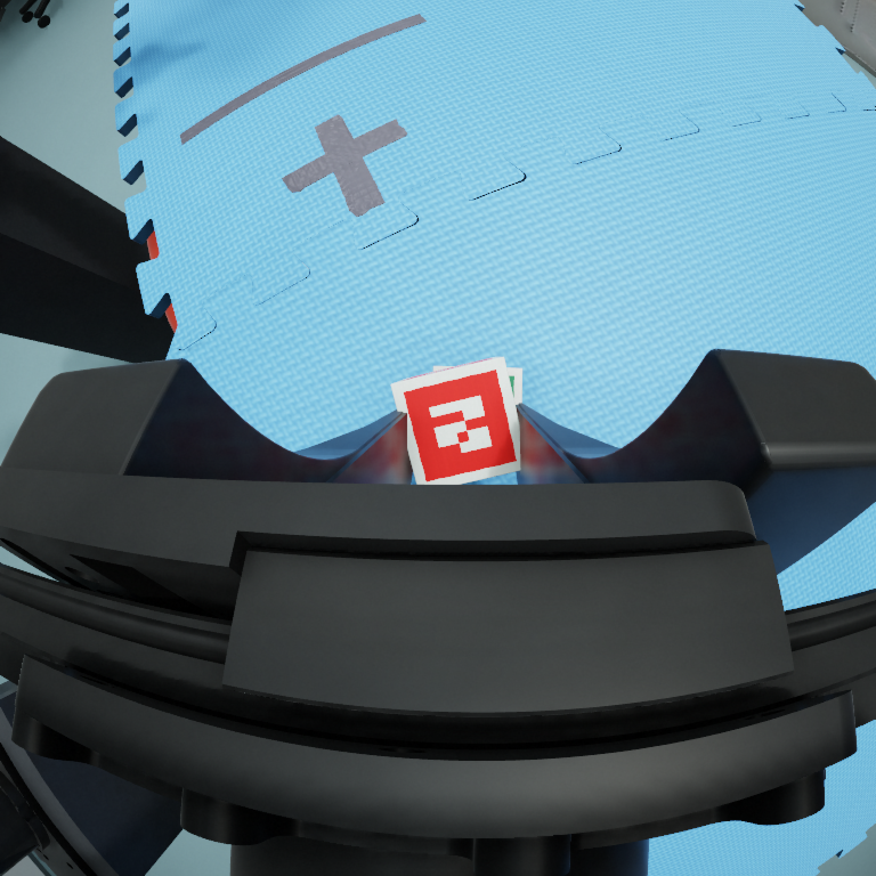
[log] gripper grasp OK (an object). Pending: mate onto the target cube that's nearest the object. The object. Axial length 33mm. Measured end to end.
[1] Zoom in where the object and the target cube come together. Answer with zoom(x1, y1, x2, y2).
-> zoom(370, 350, 560, 540)
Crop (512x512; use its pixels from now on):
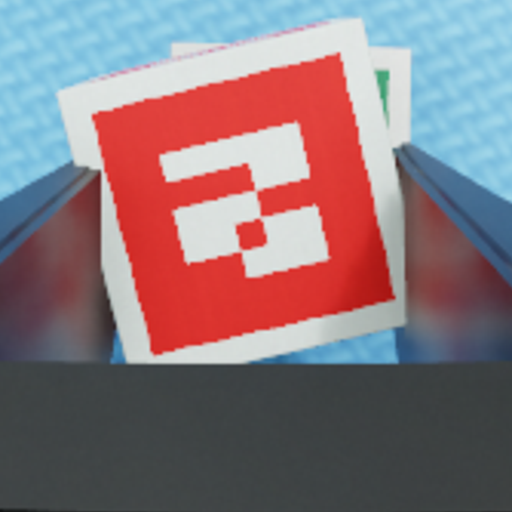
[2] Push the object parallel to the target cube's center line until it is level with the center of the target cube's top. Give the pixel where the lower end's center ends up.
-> [248, 170]
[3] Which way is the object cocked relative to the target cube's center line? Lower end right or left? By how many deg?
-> left, 1.4°
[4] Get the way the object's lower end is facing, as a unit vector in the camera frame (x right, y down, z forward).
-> [0.06, -0.18, 0.98]
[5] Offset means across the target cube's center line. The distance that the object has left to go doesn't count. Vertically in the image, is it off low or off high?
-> Low
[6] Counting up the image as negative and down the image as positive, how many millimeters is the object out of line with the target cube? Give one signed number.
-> +0.7 mm
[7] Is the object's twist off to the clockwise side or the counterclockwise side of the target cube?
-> counterclockwise
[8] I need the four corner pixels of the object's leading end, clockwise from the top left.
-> [96, 76], [340, 16], [396, 260], [157, 315]
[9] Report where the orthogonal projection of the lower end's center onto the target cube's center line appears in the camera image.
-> [288, 163]
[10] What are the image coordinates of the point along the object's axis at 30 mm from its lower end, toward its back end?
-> [245, 203]
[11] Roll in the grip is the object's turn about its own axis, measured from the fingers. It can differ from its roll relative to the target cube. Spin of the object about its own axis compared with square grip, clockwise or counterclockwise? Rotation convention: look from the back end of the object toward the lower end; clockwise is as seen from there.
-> counterclockwise
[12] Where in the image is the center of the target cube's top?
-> [288, 165]
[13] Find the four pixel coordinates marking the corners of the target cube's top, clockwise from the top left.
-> [169, 40], [412, 46], [407, 293], [161, 285]
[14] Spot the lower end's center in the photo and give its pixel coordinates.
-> [247, 168]
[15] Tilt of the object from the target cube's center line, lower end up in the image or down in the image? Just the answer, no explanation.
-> up
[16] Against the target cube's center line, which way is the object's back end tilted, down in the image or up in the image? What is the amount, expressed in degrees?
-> down, 10.8°
